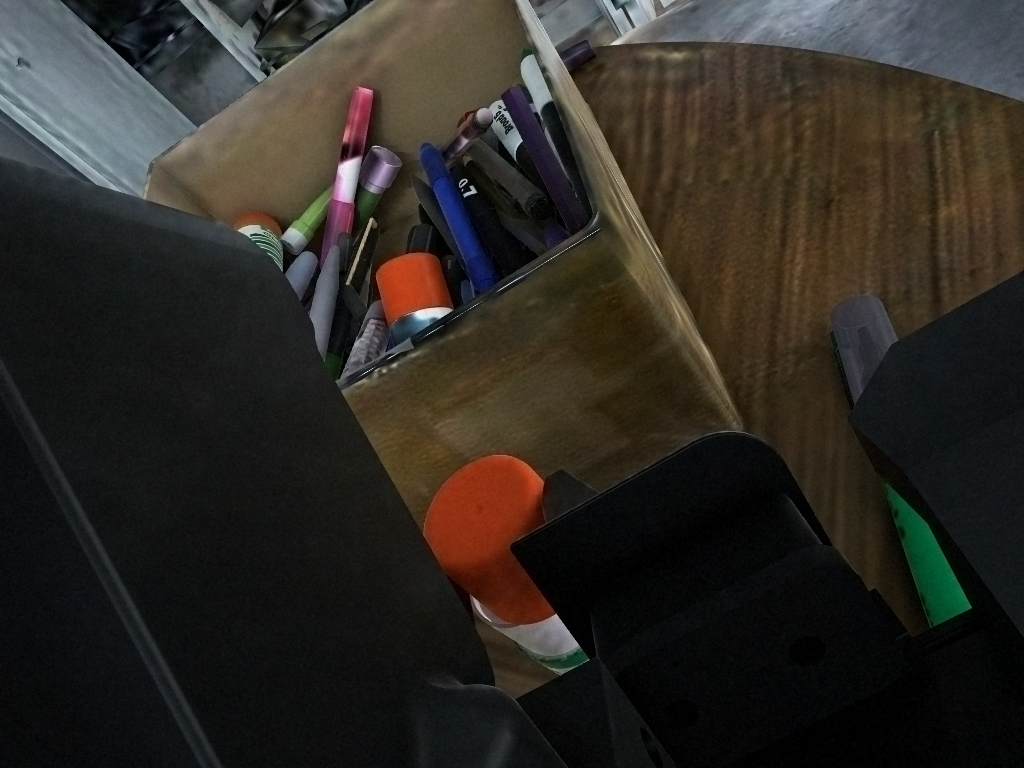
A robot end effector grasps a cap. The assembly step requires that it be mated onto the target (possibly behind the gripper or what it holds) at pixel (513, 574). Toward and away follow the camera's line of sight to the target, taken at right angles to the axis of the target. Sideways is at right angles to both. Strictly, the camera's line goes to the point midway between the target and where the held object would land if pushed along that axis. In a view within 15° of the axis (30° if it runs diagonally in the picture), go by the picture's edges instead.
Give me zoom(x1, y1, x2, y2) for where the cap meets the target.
zoom(350, 400, 630, 680)
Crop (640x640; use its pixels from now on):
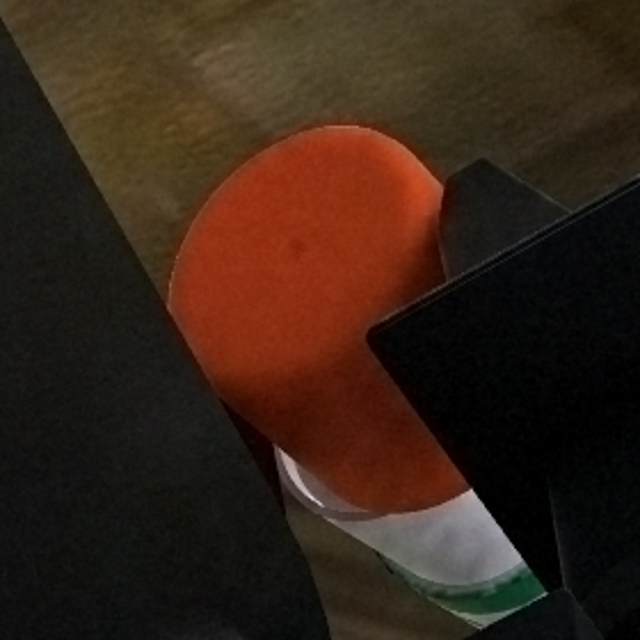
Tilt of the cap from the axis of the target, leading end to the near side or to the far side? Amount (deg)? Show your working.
If it were straight, the cap would be seen about 37° from end-on
It's seen about 40° from end-on
Its back end leans 40 - 37 = 3° to the far side, so its leading end points to the near side
Final answer: 3 degrees to the near side
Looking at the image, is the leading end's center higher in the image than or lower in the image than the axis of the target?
higher
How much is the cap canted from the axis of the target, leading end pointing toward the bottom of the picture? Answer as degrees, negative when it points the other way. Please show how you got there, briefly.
Leading end at (424, 377)
20 mm back along its center line: (309, 268)
If it were straight, that would be at (305, 288)
The difference has a component of 18.5 px toward the top of the picture
At about 12.21 px/mm, that's 18.5 / 12.21 = 1.5 mm
Its back end leans asin(1.5 / 20) = 4° that way, so its leading end points toward the bottom of the picture
Final answer: +4
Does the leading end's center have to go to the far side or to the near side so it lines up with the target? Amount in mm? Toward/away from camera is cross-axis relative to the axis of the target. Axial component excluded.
5.8 mm to the far side
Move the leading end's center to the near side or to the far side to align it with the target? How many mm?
5.8 mm to the far side
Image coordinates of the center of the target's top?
(373, 399)
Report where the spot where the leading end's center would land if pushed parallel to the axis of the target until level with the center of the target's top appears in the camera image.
(441, 390)
